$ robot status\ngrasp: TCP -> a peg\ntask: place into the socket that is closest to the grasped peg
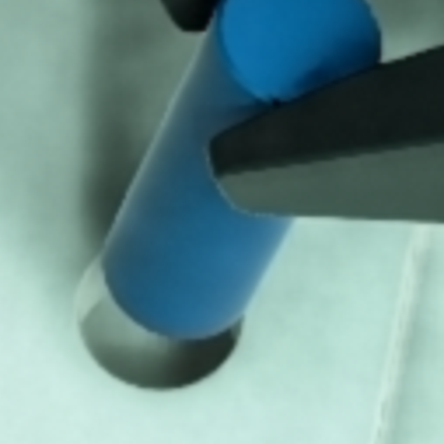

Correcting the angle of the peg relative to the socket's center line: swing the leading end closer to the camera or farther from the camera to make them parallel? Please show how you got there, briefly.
Leading end at x=178, y=270
30 mm back along its center line: x=250, y=130
If it were straight, that would be at x=190, y=158
The difference has a component of 37.0 px farther from the camera
At about 9.84 px/mm, that's 37.0 / 9.84 = 3.8 mm
Its tail end leans asin(3.8 / 30) = 7° that way, so its leading end points closer to the camera
Final answer: Farther
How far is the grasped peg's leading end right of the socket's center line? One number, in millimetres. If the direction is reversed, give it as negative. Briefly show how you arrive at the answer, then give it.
Leading end at x=178, y=270, socket at x=159, y=310
Gap along the axis ≈ 10.4 mm
Pushed straight in, it lands at x=174, y=306
Its miss has a component of 13.9 px right
Scale that way ≈ 9.85 px/mm
Offset = 13.9 / 9.85 = 1.4 mm
Final answer: +1.4
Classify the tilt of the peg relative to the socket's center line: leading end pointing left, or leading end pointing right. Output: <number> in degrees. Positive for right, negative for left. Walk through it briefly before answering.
Leading end at x=178, y=270
30 mm back along its center line: x=250, y=130
If it were straight, that would be at x=190, y=158
The difference has a component of 56.6 px right
At about 10.62 px/mm, that's 56.6 / 10.62 = 5.3 mm
Its tail end leans asin(5.3 / 30) = 10° that way, so its leading end points left
Final answer: -10
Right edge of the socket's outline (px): x=242, y=319
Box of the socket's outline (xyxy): [76, 233, 241, 387]
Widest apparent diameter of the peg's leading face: 158 px
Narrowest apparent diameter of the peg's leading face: 136 px
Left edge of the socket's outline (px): x=76, y=301
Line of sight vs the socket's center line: 20°
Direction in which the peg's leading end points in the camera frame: [-0.23, 0.43, 0.87]
